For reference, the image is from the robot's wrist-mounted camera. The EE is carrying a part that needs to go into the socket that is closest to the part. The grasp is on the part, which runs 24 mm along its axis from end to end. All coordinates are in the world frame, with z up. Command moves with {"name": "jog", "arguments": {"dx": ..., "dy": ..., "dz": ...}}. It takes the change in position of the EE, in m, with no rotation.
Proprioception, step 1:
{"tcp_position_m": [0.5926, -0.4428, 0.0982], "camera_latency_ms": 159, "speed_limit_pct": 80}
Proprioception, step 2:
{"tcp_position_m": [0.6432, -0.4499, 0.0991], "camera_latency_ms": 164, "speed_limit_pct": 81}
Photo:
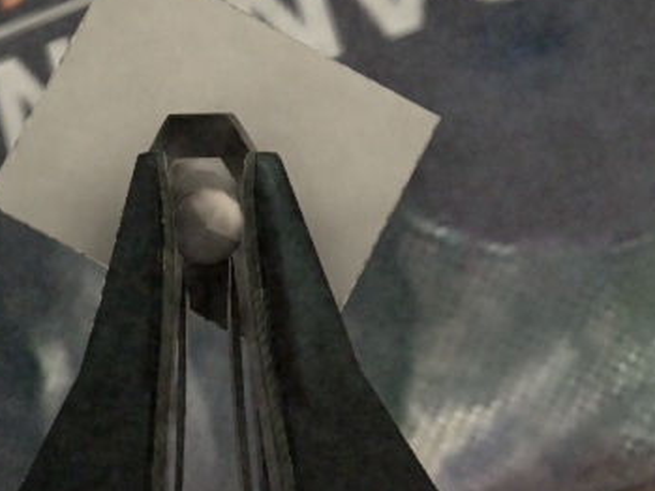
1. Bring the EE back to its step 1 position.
{"name": "jog", "arguments": {"dx": -0.0506, "dy": 0.0071, "dz": -0.0009}}
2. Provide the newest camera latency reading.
164 ms
